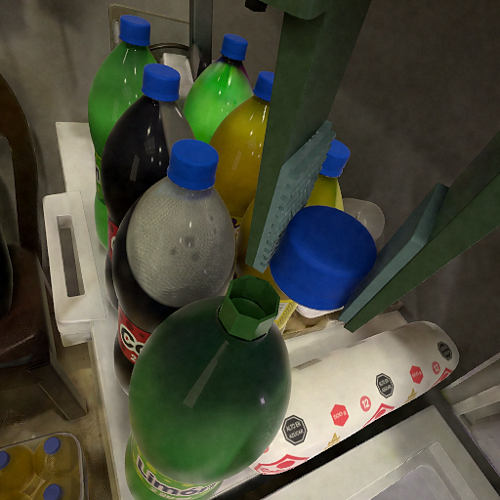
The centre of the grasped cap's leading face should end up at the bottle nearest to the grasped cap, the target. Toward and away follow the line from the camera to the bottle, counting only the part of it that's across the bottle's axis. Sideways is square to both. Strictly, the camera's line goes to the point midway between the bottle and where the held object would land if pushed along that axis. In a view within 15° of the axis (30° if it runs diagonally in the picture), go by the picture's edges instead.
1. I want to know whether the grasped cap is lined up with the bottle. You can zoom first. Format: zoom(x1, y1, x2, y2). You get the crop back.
zoom(200, 220, 430, 450)
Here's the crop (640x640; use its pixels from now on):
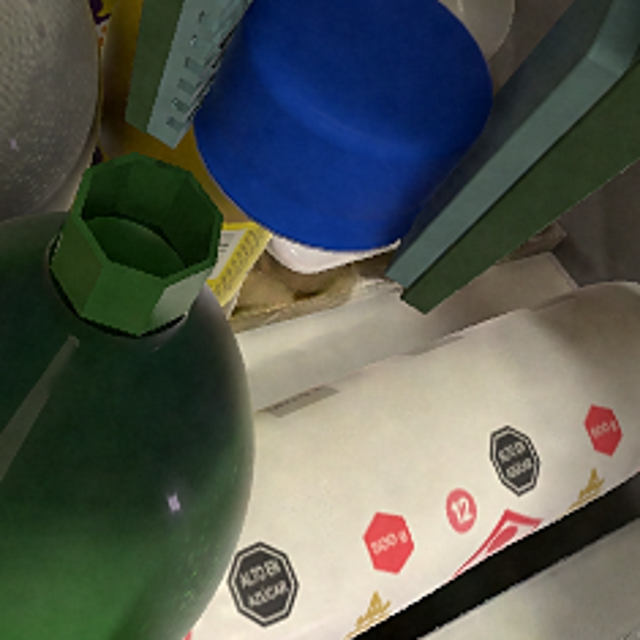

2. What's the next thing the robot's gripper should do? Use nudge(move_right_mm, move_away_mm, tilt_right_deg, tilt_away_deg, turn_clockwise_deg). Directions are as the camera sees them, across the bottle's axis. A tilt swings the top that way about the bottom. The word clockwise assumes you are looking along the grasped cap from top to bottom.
nudge(-14.9, 4.5, 1, 5, 0)
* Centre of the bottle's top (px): x=149, y=216
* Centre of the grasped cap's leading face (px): x=314, y=142
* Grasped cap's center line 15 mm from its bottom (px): x=361, y=65
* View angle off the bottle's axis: 39 degrees
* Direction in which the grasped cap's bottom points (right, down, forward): [-0.22, 0.63, 0.74]
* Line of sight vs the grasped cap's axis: 43 degrees
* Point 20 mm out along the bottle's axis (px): x=188, y=135

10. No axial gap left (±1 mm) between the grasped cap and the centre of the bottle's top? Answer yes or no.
No
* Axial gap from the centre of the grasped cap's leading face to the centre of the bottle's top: 34.4 mm
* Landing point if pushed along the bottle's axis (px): x=223, y=285
